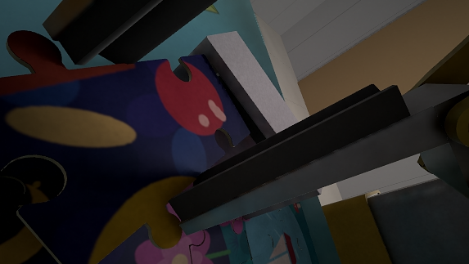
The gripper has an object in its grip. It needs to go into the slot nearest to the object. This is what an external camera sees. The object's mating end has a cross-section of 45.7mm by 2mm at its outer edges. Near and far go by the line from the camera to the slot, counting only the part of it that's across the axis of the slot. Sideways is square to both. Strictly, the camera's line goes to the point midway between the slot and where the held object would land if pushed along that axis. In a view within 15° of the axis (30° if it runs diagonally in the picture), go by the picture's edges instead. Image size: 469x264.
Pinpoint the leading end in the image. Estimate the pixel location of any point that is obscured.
[227, 95]
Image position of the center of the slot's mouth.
[242, 116]
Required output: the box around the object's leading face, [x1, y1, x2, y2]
[202, 54, 250, 134]
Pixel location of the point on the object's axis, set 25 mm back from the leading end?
[197, 108]
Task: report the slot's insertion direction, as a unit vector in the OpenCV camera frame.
[0.31, -0.47, 0.82]
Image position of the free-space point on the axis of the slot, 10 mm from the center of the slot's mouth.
[235, 123]
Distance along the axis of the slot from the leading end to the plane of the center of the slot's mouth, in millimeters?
2 mm
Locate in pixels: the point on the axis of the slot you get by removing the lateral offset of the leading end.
[241, 118]
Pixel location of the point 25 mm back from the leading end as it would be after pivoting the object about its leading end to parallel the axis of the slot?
[201, 113]
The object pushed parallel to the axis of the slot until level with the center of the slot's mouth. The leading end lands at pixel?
[229, 94]
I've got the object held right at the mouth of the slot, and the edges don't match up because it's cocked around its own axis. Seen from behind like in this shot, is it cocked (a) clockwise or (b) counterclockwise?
a
